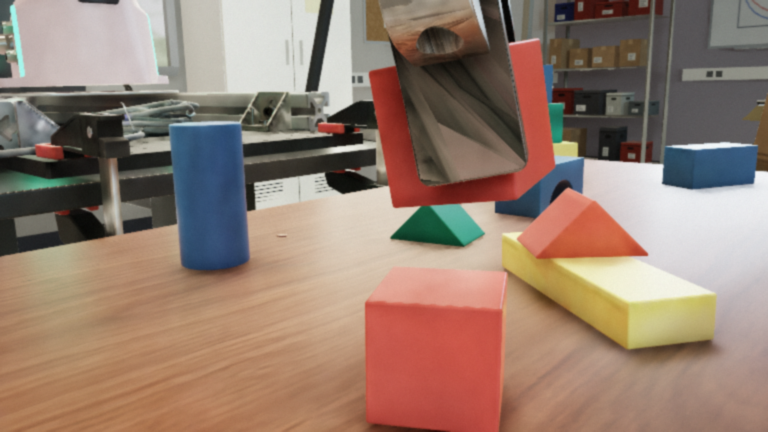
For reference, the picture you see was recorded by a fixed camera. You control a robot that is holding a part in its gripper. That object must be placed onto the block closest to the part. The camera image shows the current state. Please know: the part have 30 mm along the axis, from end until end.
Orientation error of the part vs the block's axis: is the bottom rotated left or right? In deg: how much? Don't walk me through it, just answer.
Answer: 9.6 degrees right

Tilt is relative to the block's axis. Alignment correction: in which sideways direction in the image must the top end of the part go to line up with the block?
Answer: Right

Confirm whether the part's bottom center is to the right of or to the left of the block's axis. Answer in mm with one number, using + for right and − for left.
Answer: 8

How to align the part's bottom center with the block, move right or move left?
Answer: Left

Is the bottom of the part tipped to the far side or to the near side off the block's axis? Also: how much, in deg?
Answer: 2.2 degrees to the far side

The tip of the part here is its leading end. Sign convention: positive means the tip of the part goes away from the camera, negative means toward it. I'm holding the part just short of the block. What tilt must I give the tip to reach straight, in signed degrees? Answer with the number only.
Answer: -2.2

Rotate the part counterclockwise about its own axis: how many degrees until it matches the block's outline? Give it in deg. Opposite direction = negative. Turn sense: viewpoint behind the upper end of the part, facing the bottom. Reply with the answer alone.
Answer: 16.7
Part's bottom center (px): (476, 187)
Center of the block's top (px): (440, 284)
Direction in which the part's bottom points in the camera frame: [0.19, 0.96, 0.21]
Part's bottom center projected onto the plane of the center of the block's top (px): (475, 284)
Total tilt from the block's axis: 9.9 degrees
